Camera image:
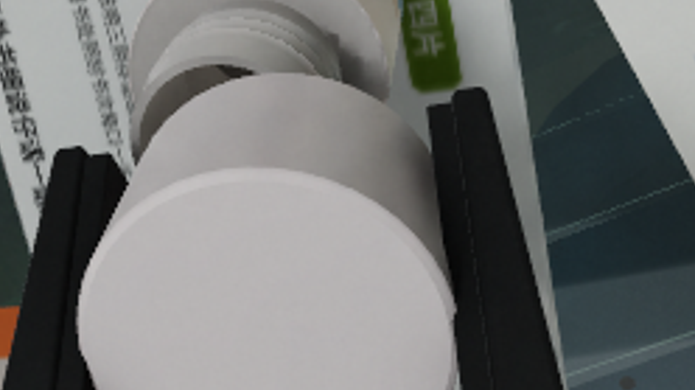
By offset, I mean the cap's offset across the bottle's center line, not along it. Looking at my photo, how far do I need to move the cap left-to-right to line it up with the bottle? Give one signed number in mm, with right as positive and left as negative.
-11.1 mm
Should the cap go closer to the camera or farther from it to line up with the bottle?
Closer
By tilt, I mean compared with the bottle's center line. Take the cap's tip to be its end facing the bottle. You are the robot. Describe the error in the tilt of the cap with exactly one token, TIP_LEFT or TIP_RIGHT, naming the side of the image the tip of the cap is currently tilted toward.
TIP_LEFT
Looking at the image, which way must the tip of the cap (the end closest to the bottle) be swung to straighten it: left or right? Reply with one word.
right
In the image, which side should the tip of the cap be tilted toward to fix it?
Right
